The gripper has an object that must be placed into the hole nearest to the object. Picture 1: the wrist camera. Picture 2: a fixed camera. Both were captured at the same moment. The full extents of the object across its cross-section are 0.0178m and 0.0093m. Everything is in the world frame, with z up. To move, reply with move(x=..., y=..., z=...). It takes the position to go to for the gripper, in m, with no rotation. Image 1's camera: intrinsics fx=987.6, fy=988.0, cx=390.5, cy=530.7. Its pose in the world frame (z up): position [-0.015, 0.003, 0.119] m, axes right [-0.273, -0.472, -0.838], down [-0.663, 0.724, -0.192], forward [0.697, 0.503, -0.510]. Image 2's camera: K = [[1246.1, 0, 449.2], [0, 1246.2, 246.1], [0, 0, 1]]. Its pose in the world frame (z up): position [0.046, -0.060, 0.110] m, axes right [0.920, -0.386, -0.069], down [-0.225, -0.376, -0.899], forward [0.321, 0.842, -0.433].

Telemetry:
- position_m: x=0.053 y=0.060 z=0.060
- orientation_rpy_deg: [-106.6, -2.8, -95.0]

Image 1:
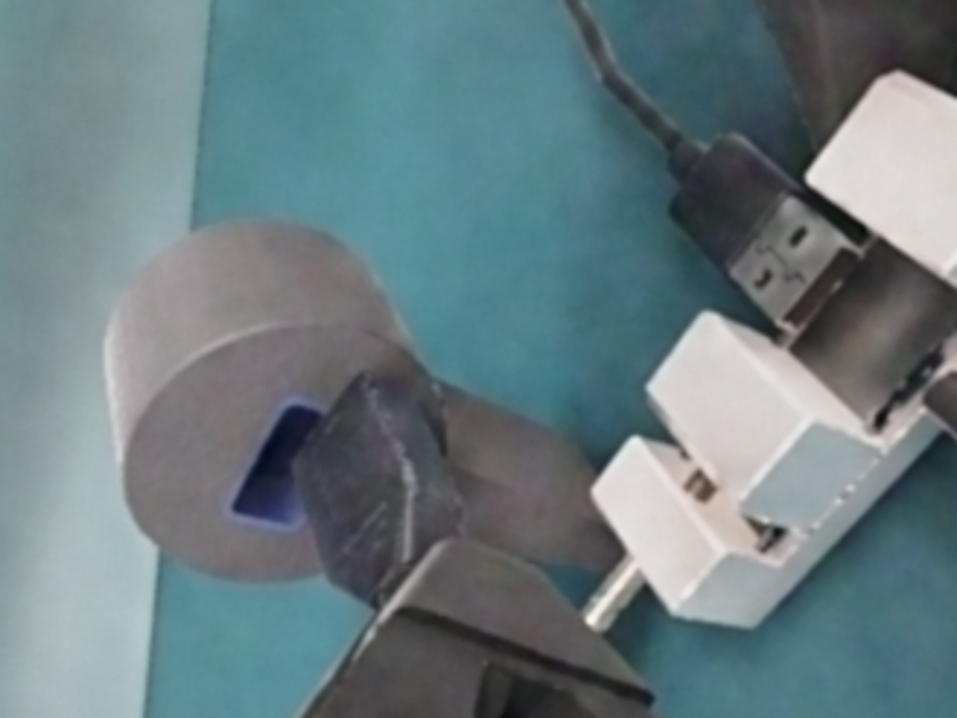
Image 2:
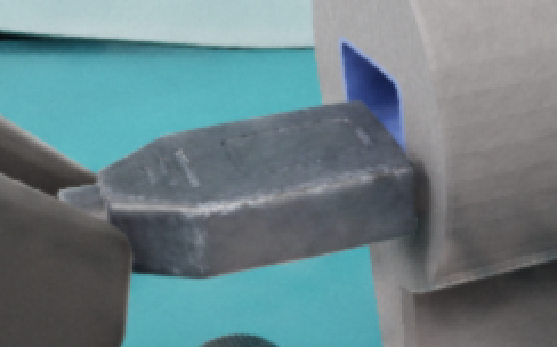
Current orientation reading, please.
[-106.6, -2.8, -95.0]
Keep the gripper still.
move(x=0.053, y=0.060, z=0.060)
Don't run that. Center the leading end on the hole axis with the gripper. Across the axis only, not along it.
move(x=0.053, y=0.069, z=0.064)
